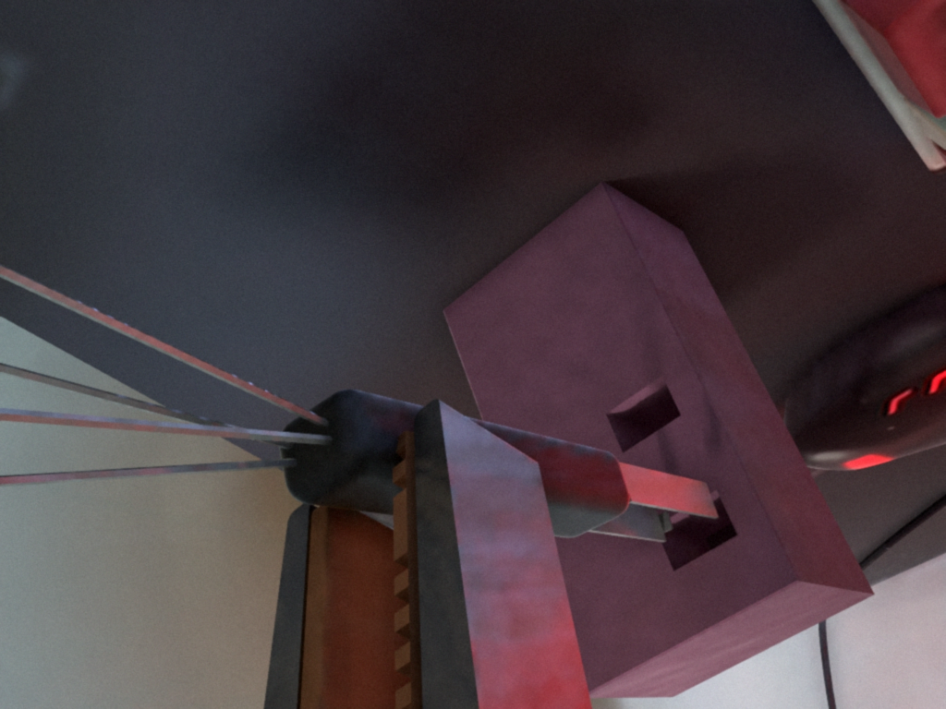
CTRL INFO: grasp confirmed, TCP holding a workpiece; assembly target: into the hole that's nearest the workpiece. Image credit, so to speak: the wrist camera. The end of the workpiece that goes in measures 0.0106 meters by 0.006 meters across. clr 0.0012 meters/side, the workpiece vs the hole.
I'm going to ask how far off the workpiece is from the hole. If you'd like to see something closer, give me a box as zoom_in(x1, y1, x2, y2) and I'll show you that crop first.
zoom_in(590, 410, 810, 630)
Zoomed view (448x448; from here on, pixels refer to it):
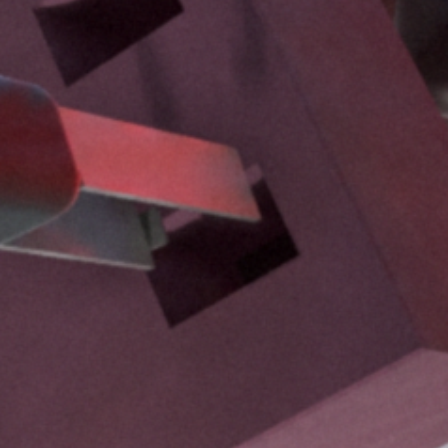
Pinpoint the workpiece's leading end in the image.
(195, 210)
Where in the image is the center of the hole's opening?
(213, 246)
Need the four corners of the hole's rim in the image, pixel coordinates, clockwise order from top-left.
(131, 238), (256, 162), (300, 255), (170, 329)
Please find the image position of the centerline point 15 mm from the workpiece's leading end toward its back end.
(96, 191)
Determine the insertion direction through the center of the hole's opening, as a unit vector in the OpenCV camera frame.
[0.64, 0.23, 0.74]
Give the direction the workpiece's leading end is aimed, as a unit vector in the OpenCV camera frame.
[0.63, 0.20, 0.75]
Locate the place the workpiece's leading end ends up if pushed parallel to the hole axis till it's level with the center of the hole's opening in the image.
(221, 216)
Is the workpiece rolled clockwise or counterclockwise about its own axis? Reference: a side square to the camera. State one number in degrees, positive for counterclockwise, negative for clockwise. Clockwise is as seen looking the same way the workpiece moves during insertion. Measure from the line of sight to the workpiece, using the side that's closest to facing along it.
+32
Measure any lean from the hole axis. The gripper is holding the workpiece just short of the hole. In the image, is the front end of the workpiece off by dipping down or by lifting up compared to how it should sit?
up
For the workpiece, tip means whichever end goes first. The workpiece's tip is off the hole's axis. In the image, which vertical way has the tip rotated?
Up
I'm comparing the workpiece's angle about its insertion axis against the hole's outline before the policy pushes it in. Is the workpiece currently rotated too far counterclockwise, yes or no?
No.
